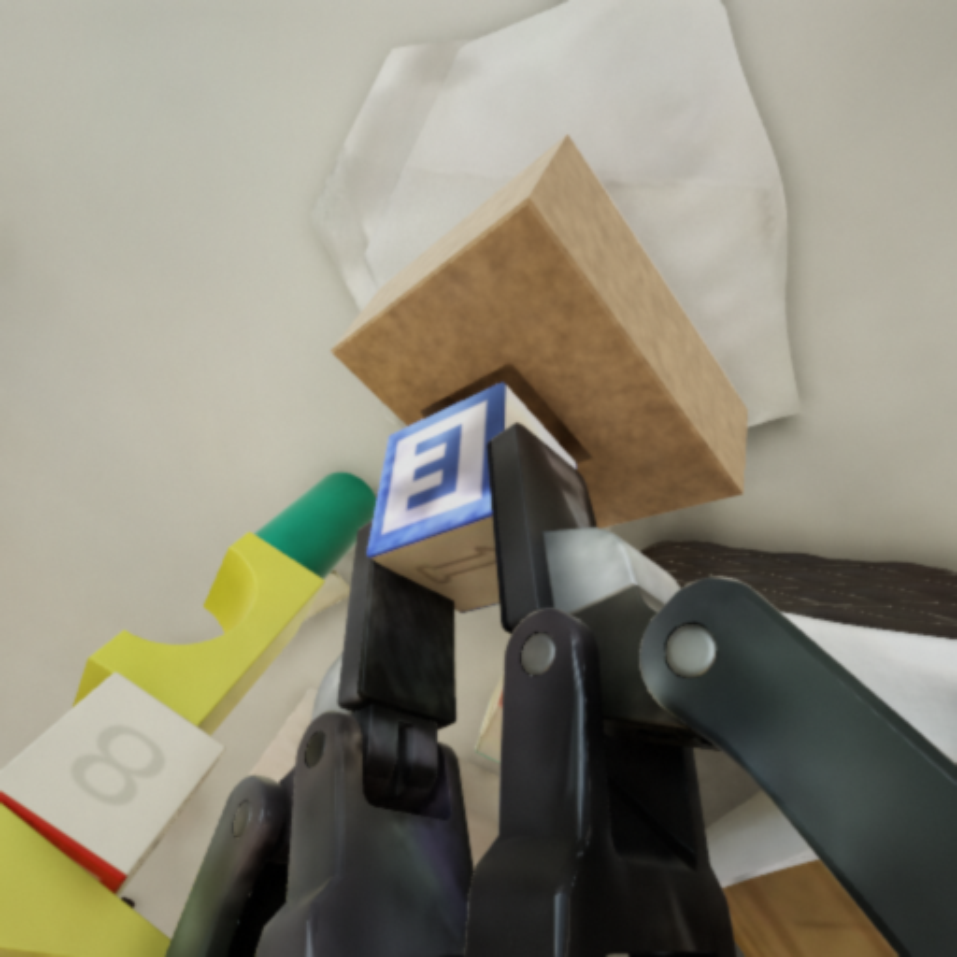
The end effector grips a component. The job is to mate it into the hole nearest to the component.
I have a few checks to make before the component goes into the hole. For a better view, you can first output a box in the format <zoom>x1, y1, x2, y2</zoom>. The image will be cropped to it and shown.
<zoom>310, 200, 770, 660</zoom>
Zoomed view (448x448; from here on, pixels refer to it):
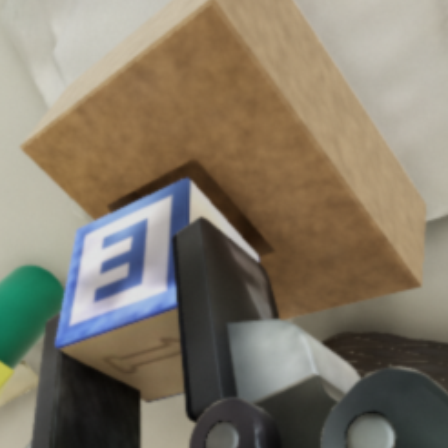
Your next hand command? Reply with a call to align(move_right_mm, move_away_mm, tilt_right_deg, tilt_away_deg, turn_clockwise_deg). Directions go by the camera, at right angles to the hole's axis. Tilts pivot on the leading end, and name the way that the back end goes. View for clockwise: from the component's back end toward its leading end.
align(2.8, 6.9, -16, 1, -8)
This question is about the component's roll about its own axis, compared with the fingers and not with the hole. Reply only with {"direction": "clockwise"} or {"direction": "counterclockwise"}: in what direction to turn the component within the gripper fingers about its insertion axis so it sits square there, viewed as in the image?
{"direction": "counterclockwise"}
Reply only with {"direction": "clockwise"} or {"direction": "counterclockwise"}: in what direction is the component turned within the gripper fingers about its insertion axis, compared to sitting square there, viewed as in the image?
{"direction": "clockwise"}
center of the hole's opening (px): [188, 228]
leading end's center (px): [169, 242]
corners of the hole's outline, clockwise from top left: [105, 206], [195, 157], [275, 251], [182, 283]
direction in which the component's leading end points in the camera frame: [0.05, -0.80, 0.60]
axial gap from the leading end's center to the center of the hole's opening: 12.6 mm
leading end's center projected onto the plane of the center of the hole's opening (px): [185, 205]
